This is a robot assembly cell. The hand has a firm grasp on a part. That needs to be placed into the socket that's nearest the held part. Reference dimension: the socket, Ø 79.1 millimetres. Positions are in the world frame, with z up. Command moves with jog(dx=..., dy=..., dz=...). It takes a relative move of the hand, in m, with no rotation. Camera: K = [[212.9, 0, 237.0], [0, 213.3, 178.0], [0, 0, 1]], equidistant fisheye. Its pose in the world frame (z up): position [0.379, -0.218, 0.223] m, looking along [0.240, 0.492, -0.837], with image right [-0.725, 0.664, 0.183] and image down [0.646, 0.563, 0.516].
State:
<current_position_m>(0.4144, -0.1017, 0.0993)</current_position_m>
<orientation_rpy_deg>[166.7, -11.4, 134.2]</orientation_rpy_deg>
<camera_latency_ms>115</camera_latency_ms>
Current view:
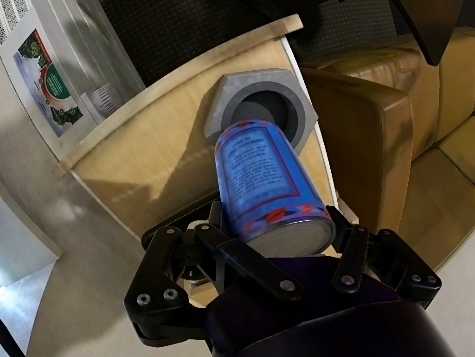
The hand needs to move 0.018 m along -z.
jog(dx=0.0000, dy=0.0000, dz=-0.0180)
